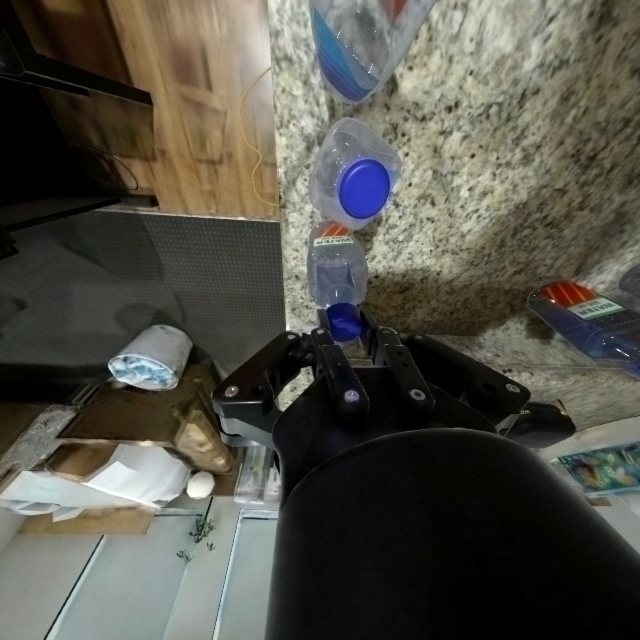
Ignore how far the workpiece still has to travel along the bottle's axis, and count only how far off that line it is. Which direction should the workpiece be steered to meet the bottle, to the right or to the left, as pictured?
It should be steered to the right.
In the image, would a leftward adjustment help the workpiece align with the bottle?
No
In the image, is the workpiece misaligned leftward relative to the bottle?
Yes
